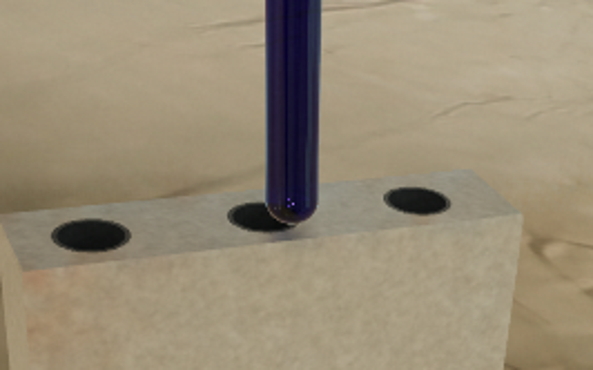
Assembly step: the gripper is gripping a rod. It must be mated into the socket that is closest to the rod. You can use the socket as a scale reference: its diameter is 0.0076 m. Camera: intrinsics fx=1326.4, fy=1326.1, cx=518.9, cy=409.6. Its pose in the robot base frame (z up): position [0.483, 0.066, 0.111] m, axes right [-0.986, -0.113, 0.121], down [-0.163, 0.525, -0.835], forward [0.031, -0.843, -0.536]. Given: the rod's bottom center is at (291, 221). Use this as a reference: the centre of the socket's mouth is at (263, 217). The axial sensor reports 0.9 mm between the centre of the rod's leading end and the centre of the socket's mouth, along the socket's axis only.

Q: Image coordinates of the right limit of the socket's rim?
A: (295, 218)

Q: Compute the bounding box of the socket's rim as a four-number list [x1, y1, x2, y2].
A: [232, 204, 295, 230]

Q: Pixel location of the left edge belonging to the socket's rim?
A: (232, 215)

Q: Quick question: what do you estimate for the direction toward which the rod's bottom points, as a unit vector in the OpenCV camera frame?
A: [-0.10, 0.83, 0.55]

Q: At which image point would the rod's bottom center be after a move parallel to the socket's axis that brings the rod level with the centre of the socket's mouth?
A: (291, 228)

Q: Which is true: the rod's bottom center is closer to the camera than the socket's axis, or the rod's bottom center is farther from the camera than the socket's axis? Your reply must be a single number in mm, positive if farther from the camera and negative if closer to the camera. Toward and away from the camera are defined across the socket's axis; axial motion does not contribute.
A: -2.8

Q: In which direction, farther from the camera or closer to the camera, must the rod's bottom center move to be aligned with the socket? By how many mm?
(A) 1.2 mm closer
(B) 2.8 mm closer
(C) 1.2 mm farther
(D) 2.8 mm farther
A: D

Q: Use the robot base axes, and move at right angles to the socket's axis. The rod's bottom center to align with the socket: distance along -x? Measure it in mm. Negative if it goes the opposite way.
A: -3.9

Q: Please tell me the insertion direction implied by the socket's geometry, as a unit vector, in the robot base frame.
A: [0.00, 0.00, -1.00]

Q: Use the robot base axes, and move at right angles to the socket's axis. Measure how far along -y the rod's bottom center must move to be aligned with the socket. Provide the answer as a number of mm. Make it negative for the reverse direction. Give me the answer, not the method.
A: 1.9
